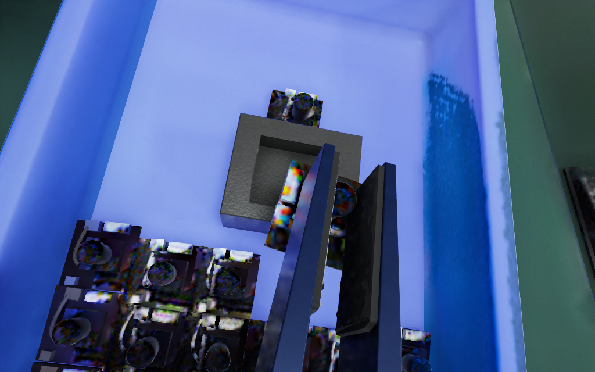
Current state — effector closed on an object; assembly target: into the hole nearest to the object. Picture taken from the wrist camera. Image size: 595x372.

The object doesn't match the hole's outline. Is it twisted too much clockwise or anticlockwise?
clockwise

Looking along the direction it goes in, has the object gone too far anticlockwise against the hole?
No

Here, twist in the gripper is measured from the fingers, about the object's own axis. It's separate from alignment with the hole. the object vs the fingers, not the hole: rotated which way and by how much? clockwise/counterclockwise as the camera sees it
clockwise, 3°

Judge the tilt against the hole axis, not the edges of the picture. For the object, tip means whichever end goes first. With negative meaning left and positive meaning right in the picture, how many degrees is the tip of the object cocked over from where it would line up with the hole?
-2°

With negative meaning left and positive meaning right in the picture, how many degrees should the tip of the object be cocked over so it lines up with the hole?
2°

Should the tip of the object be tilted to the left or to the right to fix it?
The tip should be tilted to the right.

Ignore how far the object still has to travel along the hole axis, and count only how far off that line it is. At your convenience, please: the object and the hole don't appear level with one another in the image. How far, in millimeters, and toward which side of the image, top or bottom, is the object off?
Toward the bottom, 33 mm

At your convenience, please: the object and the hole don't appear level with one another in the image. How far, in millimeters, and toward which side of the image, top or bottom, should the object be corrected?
Toward the top, 33 mm

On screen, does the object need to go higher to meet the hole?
Yes

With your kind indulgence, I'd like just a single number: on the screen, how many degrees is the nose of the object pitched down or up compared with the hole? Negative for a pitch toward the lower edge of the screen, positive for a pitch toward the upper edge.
+4°

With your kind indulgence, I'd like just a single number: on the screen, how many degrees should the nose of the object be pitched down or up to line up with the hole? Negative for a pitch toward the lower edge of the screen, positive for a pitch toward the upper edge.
-4°

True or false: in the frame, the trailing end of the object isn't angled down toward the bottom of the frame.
False

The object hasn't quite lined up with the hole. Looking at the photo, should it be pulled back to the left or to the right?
It should be pulled back to the left.

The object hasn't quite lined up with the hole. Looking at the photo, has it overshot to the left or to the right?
It has overshot to the right.

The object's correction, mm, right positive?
-7 mm
